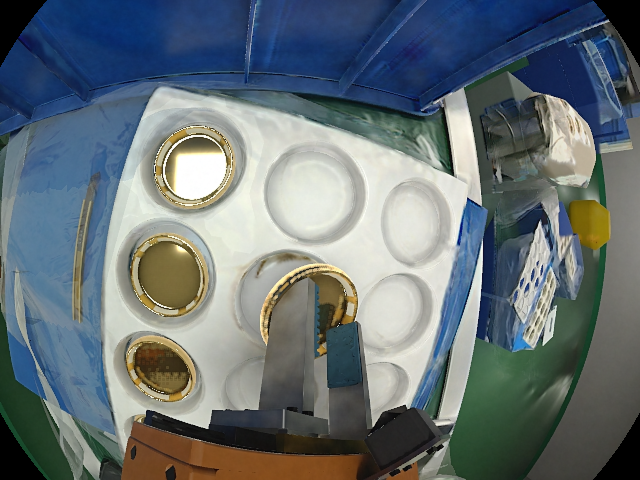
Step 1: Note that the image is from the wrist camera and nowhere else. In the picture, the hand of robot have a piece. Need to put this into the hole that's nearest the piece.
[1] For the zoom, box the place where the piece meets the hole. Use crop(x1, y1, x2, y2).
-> crop(180, 190, 380, 390)
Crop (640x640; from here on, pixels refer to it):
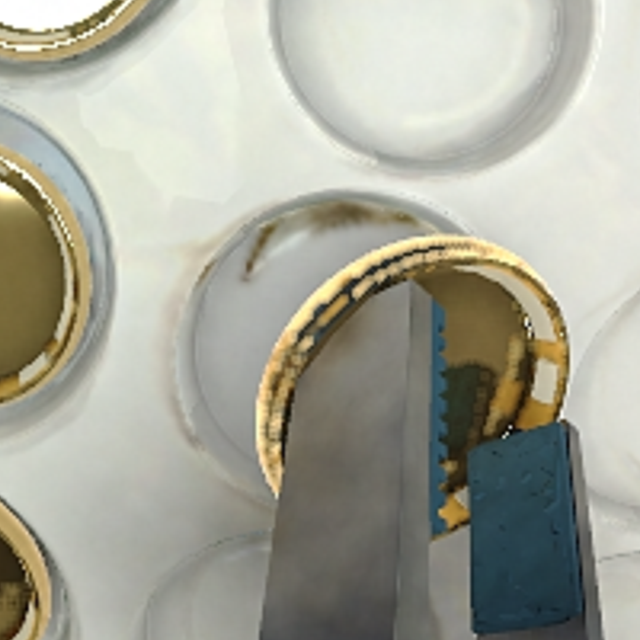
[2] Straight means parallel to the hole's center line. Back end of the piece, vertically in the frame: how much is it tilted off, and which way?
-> 11°, down
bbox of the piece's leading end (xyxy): [254, 233, 541, 524]
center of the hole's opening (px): x=354, y=362
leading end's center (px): x=410, y=390
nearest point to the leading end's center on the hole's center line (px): x=383, y=411
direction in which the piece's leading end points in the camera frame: [-0.52, -0.22, 0.82]
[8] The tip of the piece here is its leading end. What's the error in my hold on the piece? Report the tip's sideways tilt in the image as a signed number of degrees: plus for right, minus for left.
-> -16°
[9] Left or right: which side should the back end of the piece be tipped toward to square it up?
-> Left
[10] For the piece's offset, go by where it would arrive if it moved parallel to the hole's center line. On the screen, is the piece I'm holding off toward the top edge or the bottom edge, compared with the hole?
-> top
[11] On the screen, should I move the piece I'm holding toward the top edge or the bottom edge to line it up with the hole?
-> bottom
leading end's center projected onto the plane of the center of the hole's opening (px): x=376, y=345
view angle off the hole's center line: 19°
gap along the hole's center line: 0.034 m
